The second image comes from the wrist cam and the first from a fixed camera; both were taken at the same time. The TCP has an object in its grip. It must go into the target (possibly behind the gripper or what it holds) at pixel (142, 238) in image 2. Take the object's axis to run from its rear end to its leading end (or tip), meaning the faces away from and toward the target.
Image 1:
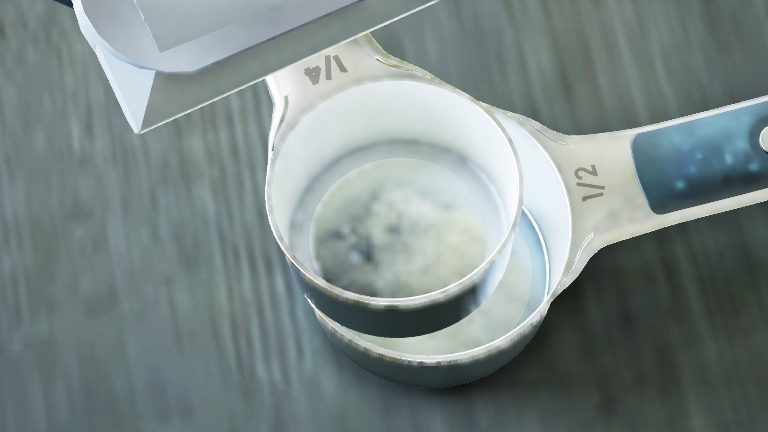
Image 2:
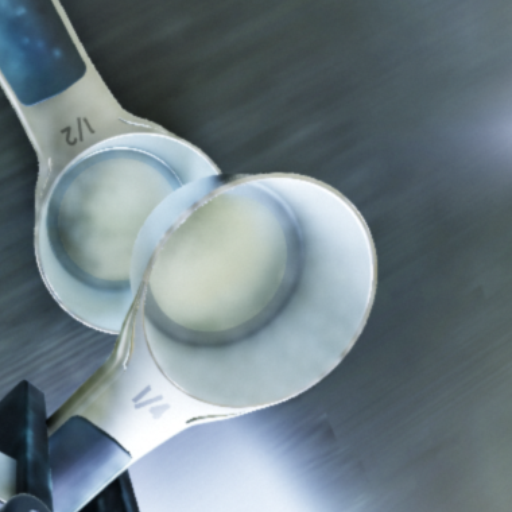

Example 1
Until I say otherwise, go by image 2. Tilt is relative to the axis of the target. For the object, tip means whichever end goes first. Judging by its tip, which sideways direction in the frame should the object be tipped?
Left
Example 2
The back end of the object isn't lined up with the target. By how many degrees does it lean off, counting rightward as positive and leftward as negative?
-4°
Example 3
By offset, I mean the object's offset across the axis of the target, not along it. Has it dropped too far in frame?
Yes
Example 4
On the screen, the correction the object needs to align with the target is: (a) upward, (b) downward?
(a) upward
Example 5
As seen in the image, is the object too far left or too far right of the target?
Too far right
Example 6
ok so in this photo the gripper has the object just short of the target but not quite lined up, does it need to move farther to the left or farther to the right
farther to the left
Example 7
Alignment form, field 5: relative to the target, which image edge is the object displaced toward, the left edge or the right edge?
Right edge
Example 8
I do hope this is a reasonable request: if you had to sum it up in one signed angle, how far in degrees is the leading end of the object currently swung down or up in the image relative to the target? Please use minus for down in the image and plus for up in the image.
+2°
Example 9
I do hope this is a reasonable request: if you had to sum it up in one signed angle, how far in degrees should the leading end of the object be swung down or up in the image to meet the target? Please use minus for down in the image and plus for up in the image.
-2°
